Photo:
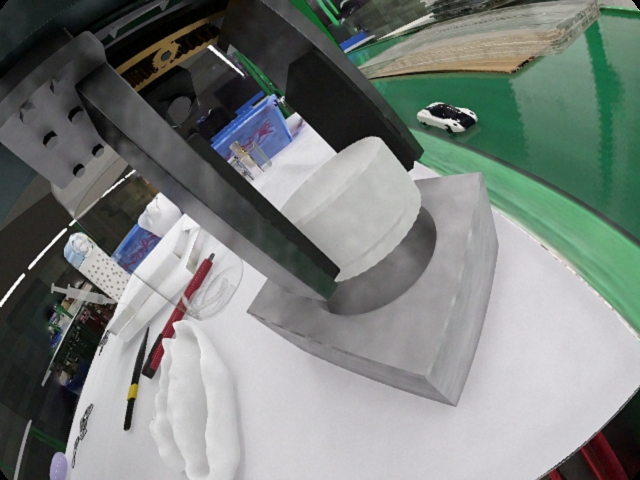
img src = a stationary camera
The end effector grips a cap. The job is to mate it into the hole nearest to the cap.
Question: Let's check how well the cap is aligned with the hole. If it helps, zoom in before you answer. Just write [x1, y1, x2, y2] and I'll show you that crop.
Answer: [250, 120, 530, 400]
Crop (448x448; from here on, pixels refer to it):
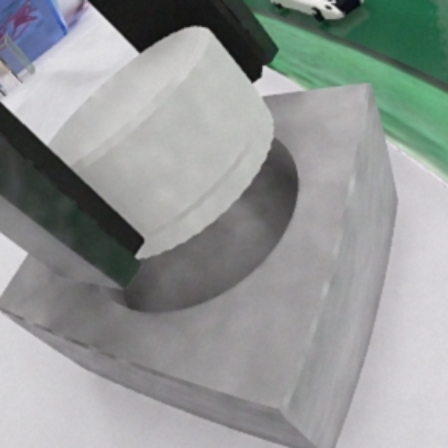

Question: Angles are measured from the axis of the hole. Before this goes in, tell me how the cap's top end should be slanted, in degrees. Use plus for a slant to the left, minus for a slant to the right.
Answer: -5.1°

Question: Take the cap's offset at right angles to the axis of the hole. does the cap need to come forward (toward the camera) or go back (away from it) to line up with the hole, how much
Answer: forward, 2 mm

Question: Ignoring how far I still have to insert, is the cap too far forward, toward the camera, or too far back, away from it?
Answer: It's too far back.

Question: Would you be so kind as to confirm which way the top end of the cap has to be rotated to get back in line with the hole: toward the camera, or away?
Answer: Toward

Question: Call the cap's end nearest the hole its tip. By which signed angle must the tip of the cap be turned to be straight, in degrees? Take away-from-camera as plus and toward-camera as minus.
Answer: +10.6°

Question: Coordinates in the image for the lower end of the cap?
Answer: (181, 174)

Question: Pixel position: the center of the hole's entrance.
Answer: (186, 208)

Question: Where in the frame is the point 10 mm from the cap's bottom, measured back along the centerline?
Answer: (146, 134)

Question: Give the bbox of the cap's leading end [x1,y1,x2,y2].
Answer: [101, 101, 274, 260]

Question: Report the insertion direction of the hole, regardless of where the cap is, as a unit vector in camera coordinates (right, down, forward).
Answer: [0.56, 0.64, 0.52]

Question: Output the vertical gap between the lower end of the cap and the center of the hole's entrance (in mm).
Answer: 5

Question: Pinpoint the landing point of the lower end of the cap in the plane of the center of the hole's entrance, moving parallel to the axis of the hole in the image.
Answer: (195, 193)

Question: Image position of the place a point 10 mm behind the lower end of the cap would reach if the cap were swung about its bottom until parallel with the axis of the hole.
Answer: (153, 134)
